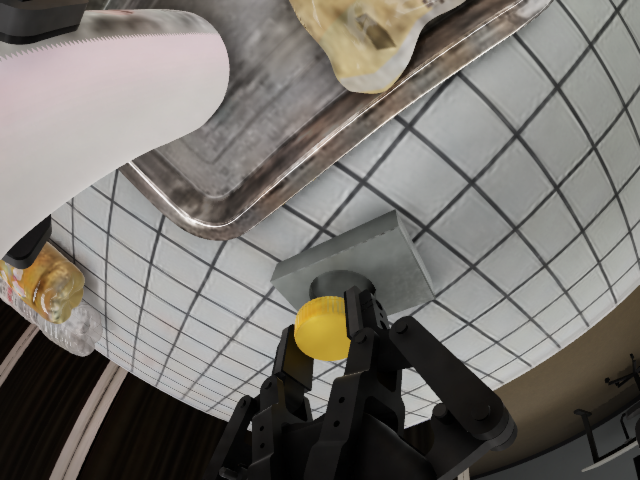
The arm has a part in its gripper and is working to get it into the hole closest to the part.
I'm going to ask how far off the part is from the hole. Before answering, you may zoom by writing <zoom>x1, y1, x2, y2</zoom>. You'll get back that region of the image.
<zoom>270, 250, 420, 400</zoom>
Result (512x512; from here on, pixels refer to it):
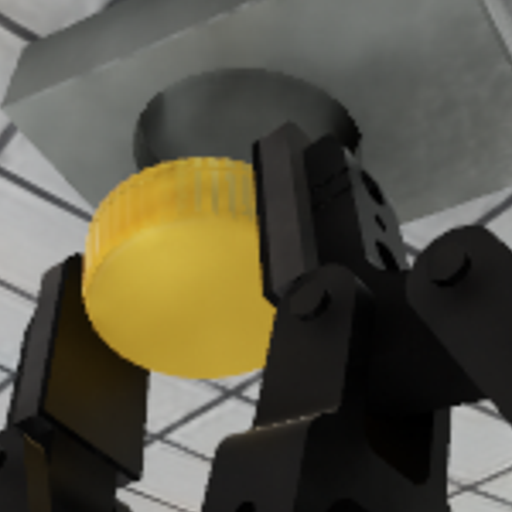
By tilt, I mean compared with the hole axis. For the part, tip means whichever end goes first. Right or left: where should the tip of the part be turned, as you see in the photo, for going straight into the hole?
right
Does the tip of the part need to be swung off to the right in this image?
Yes.
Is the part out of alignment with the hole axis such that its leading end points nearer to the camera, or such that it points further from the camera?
further
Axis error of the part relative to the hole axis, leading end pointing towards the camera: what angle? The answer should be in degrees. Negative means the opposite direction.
-9
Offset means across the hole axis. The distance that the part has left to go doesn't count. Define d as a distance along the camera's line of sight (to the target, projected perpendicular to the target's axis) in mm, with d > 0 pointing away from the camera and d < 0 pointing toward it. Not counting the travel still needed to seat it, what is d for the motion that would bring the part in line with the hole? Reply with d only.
-4.2
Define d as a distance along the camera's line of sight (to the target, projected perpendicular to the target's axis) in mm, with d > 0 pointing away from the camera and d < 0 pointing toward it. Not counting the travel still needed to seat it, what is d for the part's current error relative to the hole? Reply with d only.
4.2
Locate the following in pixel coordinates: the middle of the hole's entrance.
(247, 156)
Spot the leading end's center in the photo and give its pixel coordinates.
(204, 249)
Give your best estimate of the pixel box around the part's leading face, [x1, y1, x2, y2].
[86, 156, 322, 328]
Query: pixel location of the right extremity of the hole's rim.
(362, 167)
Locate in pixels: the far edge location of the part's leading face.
(197, 329)
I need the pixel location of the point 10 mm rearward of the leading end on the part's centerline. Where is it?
(204, 290)
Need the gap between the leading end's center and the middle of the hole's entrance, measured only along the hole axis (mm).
19.1 mm
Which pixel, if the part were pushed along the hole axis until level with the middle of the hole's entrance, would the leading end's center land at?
(215, 168)
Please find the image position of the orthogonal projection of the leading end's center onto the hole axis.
(239, 237)
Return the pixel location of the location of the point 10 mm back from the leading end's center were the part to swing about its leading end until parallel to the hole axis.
(197, 296)
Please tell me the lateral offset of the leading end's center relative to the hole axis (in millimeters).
6.9 mm
